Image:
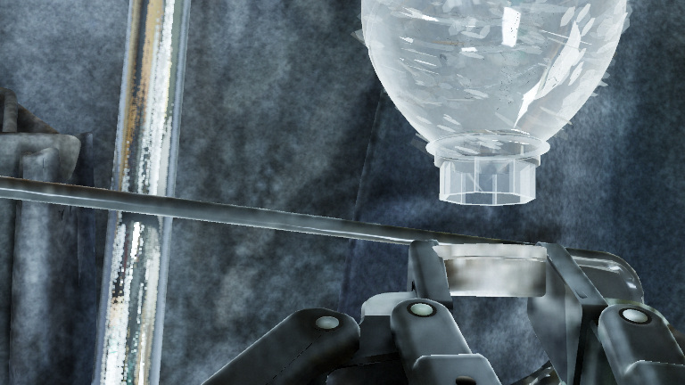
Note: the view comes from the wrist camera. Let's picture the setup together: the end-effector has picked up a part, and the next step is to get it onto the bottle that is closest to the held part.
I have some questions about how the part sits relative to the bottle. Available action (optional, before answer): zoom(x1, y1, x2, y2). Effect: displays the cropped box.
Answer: zoom(370, 140, 570, 340)
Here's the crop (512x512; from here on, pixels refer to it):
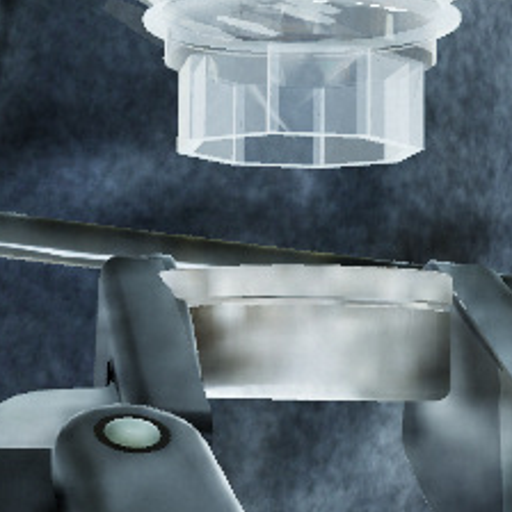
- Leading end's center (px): (300, 275)
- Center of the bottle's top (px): (297, 150)
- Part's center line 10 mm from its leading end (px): (301, 378)
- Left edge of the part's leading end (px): (154, 274)
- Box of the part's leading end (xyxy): [154, 265, 451, 284]
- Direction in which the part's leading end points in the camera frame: [0.02, -0.99, 0.15]
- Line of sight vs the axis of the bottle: 81°
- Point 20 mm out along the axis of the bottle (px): (294, 362)
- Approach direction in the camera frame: [0.04, -0.99, 0.15]
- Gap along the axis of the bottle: 11.4 mm
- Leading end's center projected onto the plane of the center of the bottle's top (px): (301, 161)
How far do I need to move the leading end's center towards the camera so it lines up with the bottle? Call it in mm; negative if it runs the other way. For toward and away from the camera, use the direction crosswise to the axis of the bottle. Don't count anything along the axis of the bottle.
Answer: 6.8
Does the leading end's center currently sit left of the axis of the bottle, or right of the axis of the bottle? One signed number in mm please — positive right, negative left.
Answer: 0.4
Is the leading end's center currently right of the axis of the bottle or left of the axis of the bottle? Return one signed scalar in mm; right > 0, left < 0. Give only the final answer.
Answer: 0.4
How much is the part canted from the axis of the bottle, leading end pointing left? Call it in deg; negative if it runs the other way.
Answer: 1
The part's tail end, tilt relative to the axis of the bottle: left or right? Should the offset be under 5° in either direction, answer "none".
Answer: none
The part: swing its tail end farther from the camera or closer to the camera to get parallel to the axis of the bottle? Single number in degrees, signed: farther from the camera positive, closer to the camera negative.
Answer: 0
